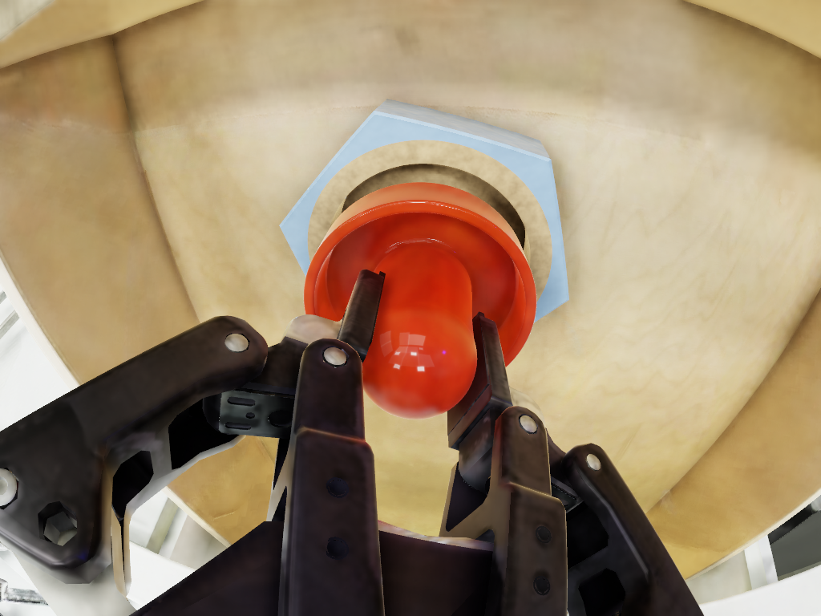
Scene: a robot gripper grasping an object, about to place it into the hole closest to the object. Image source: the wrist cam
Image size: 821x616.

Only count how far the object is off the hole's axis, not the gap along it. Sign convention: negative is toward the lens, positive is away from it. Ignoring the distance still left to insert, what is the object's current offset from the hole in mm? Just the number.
3.2

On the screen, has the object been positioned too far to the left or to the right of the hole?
It has been positioned too far to the left.

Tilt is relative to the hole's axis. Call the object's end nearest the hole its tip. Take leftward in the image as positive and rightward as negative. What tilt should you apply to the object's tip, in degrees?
-3°

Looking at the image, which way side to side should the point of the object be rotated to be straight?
Right

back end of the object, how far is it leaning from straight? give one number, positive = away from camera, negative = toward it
-6°
